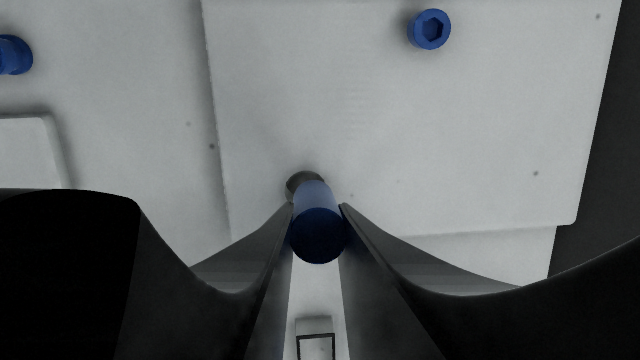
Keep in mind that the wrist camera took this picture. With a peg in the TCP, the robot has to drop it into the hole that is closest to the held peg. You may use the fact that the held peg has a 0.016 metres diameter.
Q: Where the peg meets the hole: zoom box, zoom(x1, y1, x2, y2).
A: zoom(210, 140, 380, 310)
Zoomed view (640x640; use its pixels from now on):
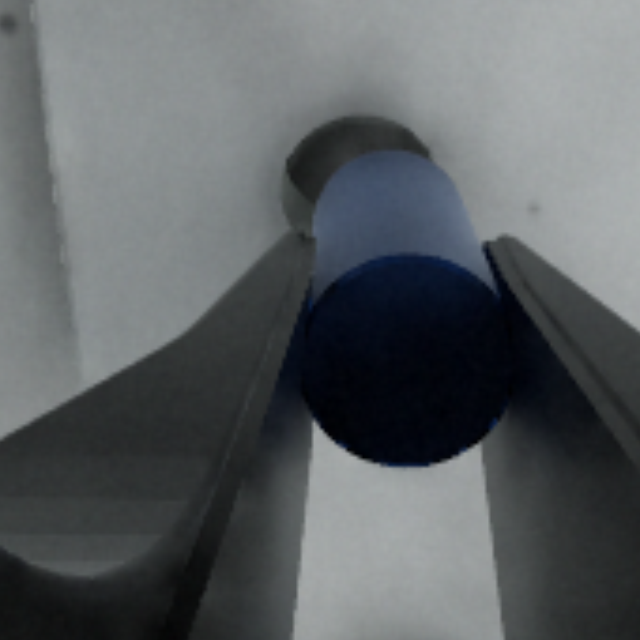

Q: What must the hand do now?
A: Swing the peg's rear end 11° further from the camera, pivoting on its leading end. Shift the peg 2.6 mm to the left and 2.3 mm nearer to the camera. Then slide it straight in.

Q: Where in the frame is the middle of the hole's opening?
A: (360, 191)

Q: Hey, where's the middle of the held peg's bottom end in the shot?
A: (390, 223)

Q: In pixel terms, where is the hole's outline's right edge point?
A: (438, 179)

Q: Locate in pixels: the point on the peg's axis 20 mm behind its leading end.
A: (395, 268)

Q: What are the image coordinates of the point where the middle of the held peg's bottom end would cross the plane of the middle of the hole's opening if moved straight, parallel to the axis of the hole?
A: (387, 207)
